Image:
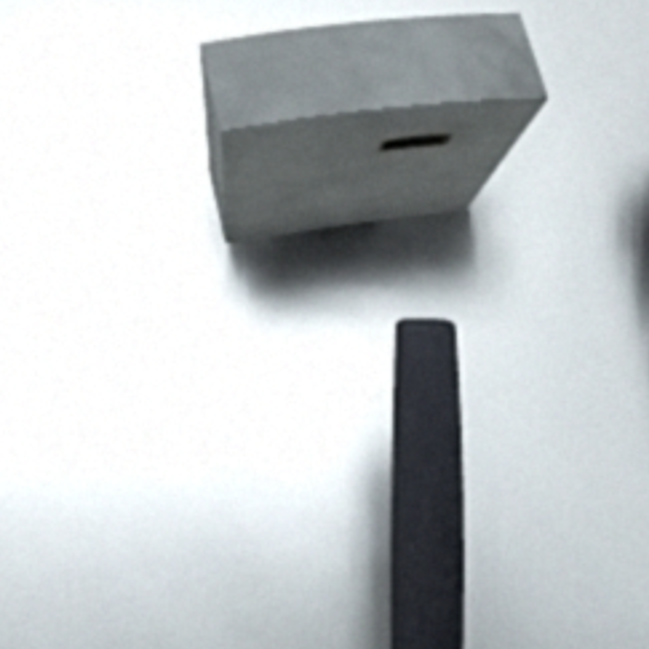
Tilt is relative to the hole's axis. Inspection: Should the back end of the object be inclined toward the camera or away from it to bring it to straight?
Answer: The back end should be inclined 7° toward the camera.
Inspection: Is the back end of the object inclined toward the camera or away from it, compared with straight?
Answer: The back end is inclined 7° away from the camera.
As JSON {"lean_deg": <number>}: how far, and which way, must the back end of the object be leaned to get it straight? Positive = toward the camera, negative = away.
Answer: {"lean_deg": 7}
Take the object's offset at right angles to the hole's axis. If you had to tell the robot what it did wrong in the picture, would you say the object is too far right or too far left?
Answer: I'd say it's too far left.
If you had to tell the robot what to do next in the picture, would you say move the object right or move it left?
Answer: I'd say move it right.
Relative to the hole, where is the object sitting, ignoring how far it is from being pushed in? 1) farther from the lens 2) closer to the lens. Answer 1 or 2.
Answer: 2
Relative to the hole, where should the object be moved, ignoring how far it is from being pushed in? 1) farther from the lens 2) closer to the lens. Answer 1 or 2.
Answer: 1
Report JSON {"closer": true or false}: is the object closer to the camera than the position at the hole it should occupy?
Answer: {"closer": true}
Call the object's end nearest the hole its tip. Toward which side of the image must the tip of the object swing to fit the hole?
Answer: Left
